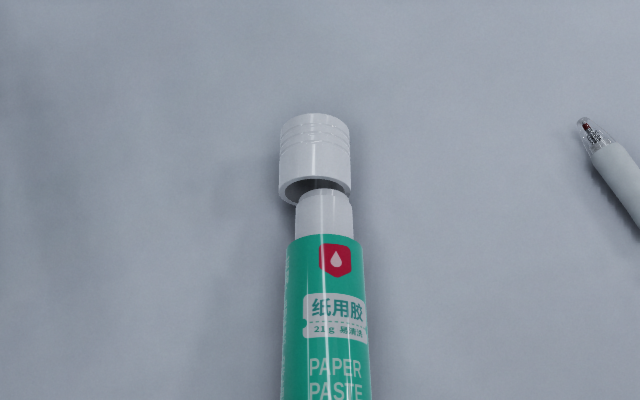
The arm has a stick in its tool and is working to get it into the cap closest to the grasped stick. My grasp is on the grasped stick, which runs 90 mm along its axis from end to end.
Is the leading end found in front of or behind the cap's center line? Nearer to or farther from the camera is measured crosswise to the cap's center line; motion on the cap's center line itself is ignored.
Behind
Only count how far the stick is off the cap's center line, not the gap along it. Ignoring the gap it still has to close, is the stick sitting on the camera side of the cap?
No
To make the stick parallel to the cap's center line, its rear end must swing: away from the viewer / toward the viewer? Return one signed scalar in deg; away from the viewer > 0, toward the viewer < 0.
7
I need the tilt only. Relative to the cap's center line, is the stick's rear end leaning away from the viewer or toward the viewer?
Toward
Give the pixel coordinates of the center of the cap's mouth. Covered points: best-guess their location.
(314, 193)
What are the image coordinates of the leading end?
(323, 202)
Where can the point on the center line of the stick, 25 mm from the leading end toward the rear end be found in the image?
(324, 268)
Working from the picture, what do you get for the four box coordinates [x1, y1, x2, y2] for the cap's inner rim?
[284, 178, 345, 206]
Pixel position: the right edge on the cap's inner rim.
(345, 193)
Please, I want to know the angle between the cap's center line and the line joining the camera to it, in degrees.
63 degrees
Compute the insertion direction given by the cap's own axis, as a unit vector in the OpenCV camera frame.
[0.00, -0.90, 0.44]
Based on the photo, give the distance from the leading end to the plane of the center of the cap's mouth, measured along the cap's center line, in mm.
2.5 mm
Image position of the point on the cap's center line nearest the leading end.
(314, 199)
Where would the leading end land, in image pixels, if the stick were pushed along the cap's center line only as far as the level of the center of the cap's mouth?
(323, 195)
